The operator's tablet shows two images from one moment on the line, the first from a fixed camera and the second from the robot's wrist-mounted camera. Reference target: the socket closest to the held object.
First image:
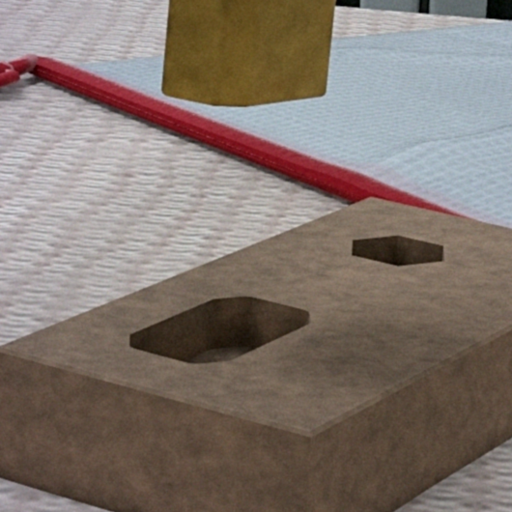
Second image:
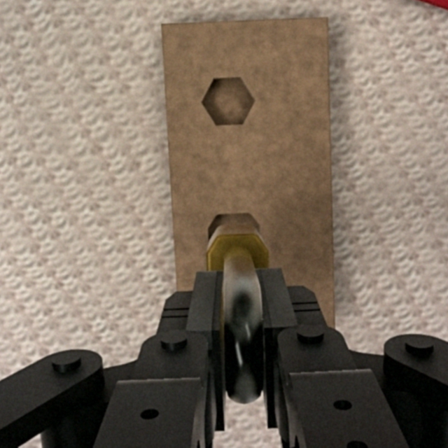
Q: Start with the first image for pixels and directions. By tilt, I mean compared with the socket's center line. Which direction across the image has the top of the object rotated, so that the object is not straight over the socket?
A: Right
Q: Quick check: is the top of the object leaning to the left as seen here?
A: No.
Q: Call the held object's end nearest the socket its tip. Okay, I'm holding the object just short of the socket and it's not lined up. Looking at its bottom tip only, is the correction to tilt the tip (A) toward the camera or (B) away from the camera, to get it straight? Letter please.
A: B
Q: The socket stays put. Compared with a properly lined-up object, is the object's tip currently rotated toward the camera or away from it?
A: The tip is rotated 5° toward the camera.
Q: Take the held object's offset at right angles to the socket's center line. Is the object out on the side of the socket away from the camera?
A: Yes
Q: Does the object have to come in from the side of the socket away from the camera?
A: Yes
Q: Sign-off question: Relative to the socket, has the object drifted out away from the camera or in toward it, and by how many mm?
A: Out away from the camera, 4 mm
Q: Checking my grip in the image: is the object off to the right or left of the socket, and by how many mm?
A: Right, 2 mm
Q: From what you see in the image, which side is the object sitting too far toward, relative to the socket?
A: The right
